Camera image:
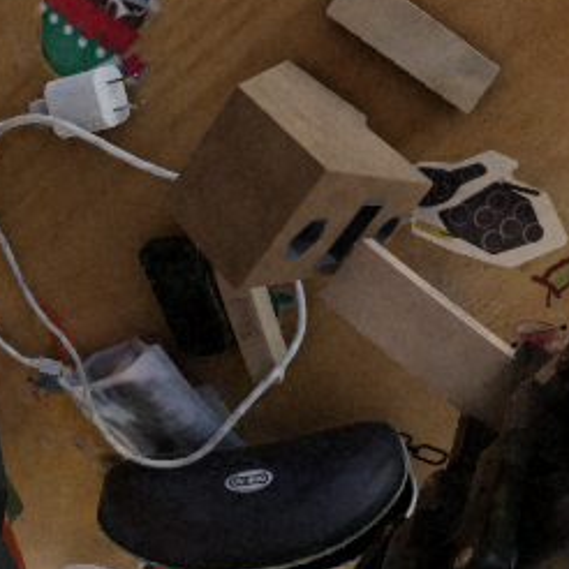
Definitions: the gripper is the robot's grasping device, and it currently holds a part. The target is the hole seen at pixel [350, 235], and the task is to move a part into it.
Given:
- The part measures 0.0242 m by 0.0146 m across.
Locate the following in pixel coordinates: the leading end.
[345, 266]

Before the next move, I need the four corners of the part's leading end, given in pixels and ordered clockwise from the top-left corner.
[362, 238], [372, 238], [329, 291], [316, 295]

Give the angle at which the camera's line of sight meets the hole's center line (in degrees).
72

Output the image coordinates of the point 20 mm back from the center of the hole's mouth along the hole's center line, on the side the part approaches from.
[394, 276]

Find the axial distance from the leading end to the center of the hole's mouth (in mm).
4.2

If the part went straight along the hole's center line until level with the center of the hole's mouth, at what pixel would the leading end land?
[336, 258]

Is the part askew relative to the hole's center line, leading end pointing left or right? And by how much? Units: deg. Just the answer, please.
3 deg left

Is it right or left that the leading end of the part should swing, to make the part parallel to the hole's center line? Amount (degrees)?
3 deg right

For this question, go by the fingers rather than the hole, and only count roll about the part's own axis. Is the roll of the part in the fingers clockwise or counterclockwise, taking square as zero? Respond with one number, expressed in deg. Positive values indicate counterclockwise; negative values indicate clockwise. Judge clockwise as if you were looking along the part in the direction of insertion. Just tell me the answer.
-11

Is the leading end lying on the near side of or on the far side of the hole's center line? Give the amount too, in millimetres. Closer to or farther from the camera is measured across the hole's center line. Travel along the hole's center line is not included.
Hard to tell from this view: somewhere between 4.0 mm to the far side and 14.0 mm to the far side. A closer look or another angle would help.

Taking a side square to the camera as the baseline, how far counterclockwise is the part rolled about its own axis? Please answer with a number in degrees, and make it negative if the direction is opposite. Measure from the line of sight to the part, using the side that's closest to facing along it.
12

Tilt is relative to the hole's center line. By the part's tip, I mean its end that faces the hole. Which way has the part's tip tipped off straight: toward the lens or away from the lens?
Toward the lens, by 7°.
